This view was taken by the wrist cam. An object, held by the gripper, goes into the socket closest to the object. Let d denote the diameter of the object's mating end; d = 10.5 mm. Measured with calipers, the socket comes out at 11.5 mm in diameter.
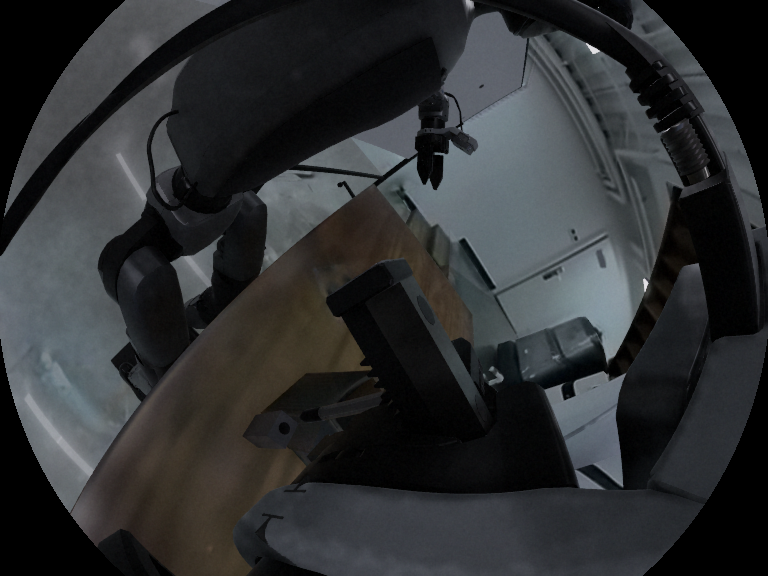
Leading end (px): (300, 417)
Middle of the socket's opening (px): (284, 428)
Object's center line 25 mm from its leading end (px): (318, 414)
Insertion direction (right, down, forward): [-0.75, 0.43, 0.50]
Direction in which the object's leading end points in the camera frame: [-0.74, 0.44, 0.51]
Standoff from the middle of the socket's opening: 33.9 mm
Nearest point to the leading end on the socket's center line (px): (305, 426)
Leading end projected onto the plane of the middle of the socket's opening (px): (280, 420)

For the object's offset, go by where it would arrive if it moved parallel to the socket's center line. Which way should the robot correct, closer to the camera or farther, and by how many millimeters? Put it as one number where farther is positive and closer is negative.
+2.6 mm

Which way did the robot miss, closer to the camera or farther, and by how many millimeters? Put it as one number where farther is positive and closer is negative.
-2.6 mm

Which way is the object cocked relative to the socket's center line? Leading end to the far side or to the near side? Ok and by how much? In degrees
1 degree to the far side

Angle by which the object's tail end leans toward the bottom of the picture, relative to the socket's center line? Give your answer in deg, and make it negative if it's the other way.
0

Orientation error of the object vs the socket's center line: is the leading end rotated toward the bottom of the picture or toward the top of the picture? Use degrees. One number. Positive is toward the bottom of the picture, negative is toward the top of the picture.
0
